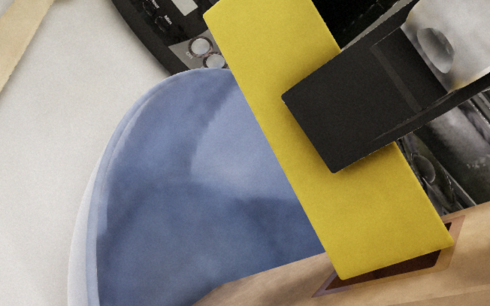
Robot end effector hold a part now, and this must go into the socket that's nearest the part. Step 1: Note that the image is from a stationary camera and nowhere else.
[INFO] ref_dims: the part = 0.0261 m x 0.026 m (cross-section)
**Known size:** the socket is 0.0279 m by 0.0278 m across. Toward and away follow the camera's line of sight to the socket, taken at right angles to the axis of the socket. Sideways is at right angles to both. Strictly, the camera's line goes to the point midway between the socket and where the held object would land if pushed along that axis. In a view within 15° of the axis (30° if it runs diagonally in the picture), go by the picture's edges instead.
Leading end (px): [392, 247]
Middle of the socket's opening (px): [388, 255]
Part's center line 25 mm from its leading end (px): [345, 163]
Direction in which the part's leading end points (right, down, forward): [0.43, 0.89, -0.16]
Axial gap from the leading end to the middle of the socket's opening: 1 mm
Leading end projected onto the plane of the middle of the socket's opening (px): [395, 253]
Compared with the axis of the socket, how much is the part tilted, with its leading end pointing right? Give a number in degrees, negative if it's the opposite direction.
-2
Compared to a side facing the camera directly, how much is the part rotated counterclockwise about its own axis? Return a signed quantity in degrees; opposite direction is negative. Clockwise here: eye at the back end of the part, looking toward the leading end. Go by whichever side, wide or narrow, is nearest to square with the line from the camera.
-7
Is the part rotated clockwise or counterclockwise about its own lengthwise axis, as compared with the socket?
Counterclockwise
